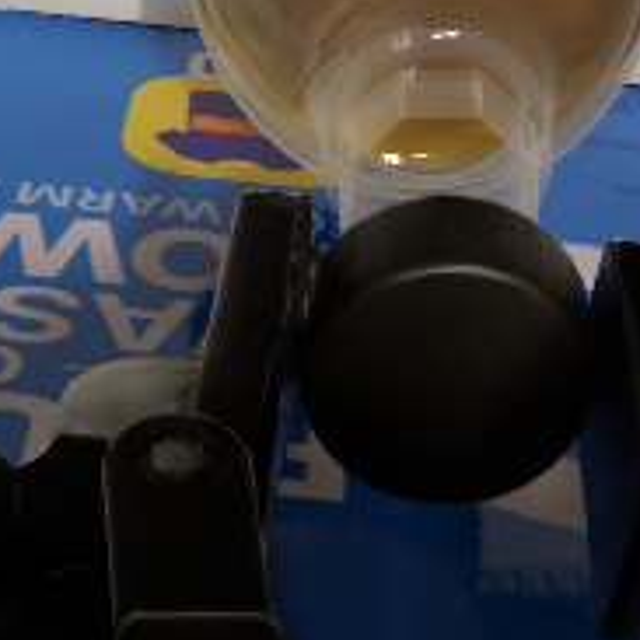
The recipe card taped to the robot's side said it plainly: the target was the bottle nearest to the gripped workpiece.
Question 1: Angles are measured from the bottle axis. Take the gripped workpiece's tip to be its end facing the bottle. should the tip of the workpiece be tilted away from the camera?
no
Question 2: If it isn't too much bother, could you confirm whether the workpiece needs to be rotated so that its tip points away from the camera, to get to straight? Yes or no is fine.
No
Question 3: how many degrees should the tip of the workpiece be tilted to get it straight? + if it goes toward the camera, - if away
+4°
